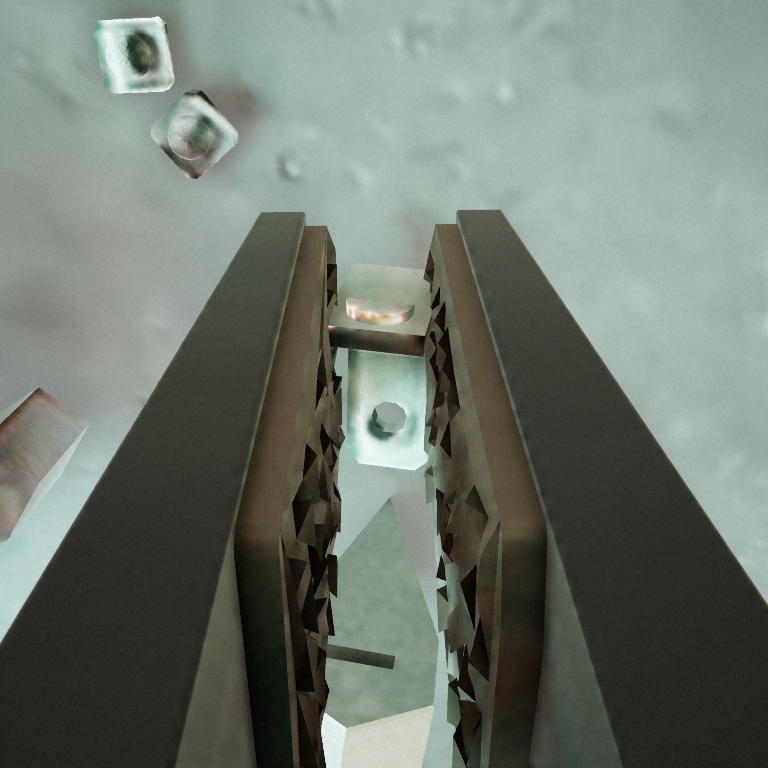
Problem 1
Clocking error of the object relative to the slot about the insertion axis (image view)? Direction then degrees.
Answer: CW 3 deg
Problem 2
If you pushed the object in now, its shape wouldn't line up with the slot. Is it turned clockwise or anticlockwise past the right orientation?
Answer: It's turned clockwise past it.
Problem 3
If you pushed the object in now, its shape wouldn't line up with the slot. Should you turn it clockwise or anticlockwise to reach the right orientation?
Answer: Turn it anticlockwise.
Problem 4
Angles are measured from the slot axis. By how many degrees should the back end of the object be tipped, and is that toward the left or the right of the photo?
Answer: 5°, toward the right.
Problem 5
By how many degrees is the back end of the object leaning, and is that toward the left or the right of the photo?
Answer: 5°, toward the left.
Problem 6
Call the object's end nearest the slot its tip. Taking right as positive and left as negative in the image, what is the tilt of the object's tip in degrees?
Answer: 5°
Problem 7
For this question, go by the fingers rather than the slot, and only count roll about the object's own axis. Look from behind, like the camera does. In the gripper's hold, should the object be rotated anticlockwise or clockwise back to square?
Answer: It should be rotated anticlockwise by 10 degrees.
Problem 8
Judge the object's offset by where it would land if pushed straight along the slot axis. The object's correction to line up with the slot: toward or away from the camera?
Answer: Away
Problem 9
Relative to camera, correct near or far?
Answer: Far
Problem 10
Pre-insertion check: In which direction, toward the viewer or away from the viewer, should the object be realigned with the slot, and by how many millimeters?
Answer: Away from the viewer, 8 mm
